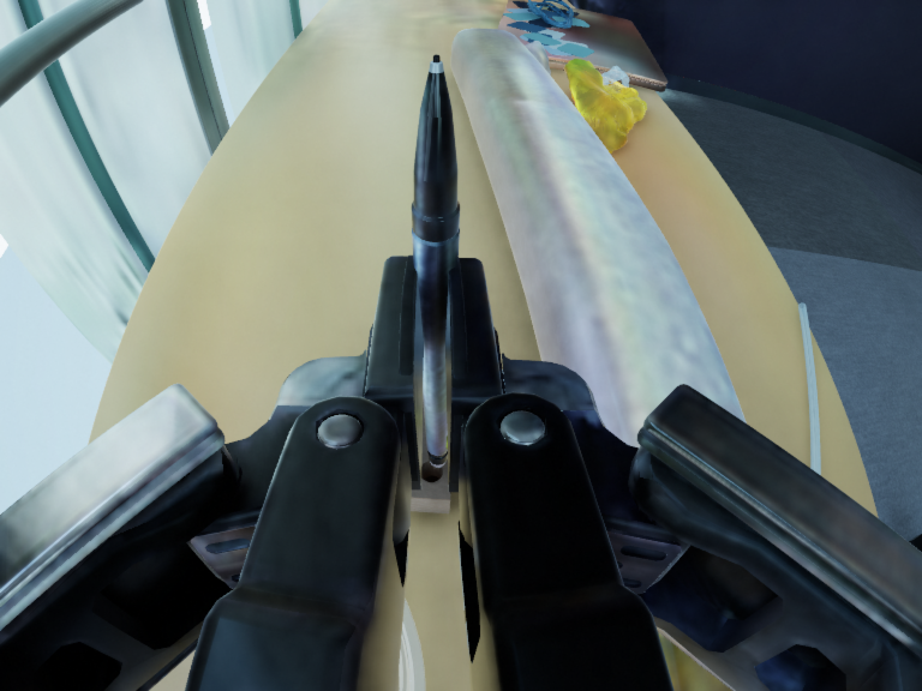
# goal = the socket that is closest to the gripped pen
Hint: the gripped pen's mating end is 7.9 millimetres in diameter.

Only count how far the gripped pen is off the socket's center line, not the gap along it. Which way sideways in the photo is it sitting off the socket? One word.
right
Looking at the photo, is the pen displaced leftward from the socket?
No
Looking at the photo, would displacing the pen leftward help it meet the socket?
Yes
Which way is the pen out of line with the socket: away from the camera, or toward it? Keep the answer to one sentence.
It is out of line away from the camera.
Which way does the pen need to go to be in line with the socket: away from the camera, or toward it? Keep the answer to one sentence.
It needs to go toward the camera.
